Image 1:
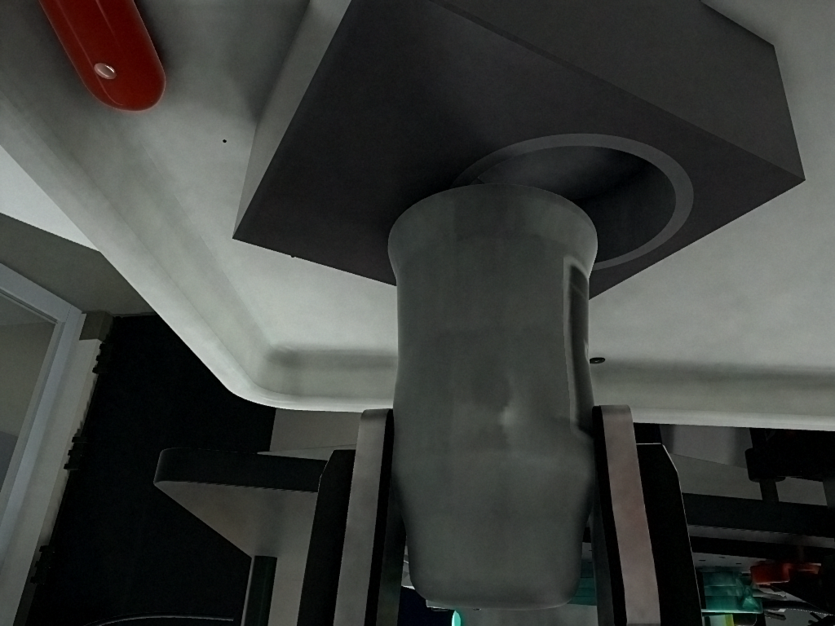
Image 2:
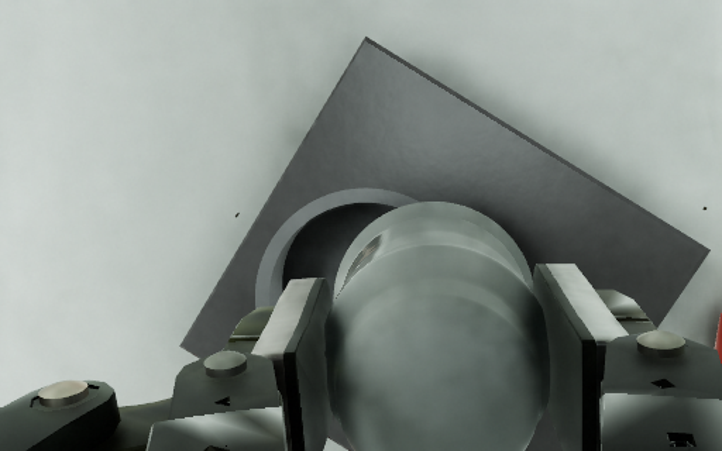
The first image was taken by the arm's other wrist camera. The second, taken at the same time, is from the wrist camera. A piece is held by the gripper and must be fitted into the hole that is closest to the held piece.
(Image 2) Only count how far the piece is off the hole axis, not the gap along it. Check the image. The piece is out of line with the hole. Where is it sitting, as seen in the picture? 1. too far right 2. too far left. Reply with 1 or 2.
1
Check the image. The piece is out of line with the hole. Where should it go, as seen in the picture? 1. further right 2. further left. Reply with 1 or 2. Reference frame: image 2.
2
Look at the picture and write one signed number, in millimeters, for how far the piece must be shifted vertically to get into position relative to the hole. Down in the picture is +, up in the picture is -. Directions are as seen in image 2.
+1.5 mm
